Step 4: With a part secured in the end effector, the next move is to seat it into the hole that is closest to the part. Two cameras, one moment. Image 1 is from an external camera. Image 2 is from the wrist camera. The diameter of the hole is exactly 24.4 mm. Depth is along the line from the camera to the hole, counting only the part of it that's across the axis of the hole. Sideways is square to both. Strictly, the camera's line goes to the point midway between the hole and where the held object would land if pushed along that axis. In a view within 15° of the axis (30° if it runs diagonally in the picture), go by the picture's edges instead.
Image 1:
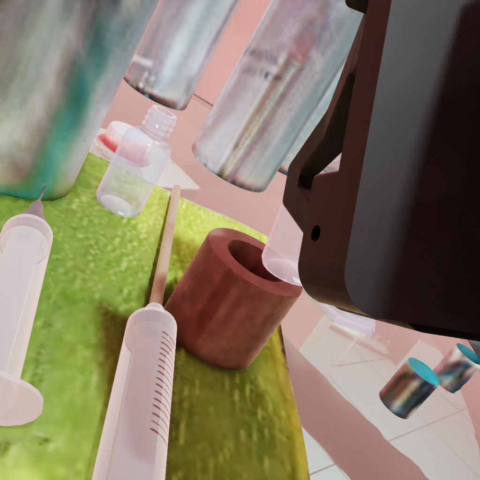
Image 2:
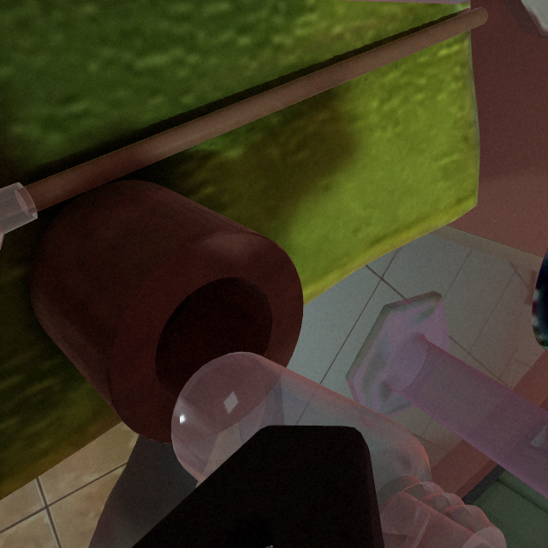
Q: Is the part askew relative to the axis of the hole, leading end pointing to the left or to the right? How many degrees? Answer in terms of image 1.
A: 11° right
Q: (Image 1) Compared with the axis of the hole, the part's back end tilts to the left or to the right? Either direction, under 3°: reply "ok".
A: Left
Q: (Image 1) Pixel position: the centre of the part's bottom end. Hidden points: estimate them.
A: (289, 271)
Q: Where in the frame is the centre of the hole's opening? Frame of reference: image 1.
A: (256, 260)
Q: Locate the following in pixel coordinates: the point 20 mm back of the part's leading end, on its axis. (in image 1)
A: (310, 222)
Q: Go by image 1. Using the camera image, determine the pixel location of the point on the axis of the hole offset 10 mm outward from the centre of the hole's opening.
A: (270, 238)
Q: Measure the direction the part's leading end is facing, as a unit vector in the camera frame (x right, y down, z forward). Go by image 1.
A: [-0.32, 0.87, 0.38]
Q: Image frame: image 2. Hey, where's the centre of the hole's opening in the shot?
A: (217, 342)
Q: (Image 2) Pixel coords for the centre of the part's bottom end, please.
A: (224, 411)
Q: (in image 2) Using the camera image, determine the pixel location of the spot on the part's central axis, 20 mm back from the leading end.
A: (294, 458)
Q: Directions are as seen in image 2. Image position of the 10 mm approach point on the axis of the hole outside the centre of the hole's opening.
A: (252, 368)
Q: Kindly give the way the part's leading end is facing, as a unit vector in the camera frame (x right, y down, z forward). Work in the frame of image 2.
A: [-0.59, -0.17, 0.79]
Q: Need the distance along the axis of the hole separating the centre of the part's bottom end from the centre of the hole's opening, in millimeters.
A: 3.5
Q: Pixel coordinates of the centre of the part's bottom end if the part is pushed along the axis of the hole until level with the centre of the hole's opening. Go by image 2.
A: (213, 401)
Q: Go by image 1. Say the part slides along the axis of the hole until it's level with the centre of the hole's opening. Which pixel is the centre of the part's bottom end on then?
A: (284, 278)
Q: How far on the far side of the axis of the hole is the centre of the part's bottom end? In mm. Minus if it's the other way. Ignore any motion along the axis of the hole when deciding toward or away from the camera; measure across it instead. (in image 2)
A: 8.9
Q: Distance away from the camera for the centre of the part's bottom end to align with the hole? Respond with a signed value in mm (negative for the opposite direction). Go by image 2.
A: -8.9
